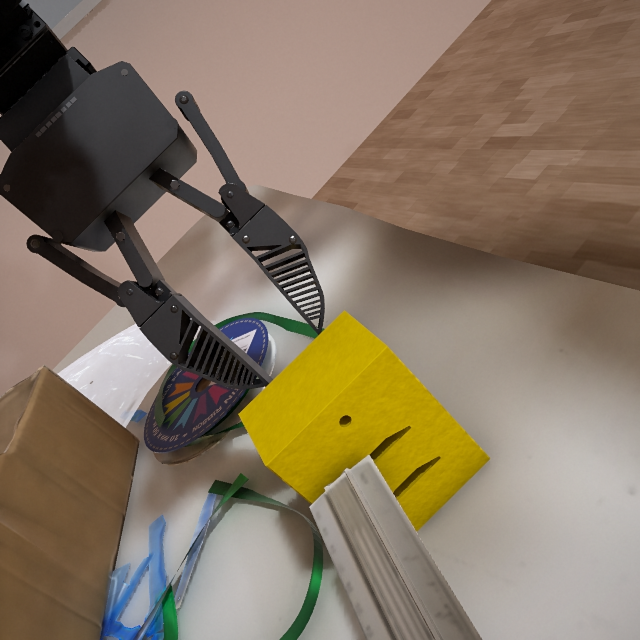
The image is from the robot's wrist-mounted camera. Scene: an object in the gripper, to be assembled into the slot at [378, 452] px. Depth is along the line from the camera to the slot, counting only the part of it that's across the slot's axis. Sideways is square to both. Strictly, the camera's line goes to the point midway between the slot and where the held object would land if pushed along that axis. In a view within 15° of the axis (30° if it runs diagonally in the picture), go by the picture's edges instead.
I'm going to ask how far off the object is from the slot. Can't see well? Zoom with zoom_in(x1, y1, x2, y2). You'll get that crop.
zoom_in(190, 320, 510, 640)
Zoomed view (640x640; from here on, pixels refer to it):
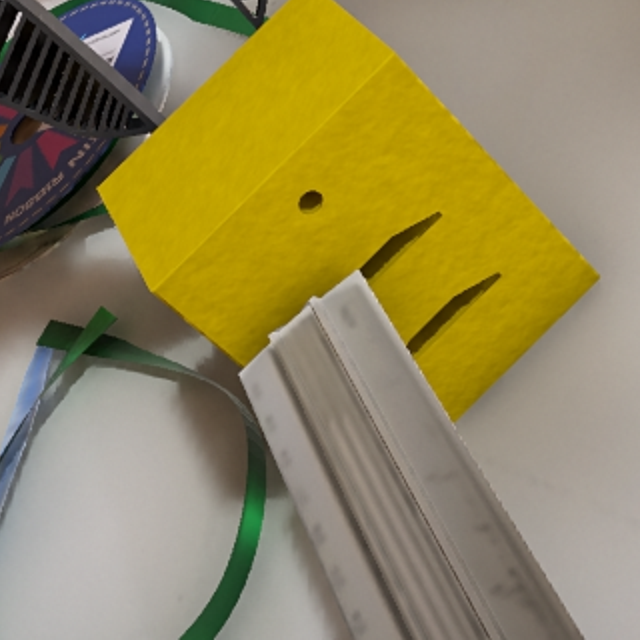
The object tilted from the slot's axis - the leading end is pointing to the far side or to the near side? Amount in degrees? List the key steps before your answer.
If it were straight, the object would be seen about 38° from end-on
It's seen about 40° from end-on
Its back end leans 40 - 38 = 2° to the far side, so its leading end points to the near side
Answer: 2° to the near side
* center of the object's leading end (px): x=295, y=320
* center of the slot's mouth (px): x=376, y=265
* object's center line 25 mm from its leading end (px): x=337, y=401
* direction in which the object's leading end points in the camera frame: [-0.28, -0.39, 0.88]
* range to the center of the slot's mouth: 29.3 cm
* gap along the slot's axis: 5.5 mm
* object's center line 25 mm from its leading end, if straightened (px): x=344, y=390
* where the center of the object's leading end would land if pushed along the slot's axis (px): x=286, y=305
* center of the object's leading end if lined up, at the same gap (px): x=388, y=279
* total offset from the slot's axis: 20.4 mm
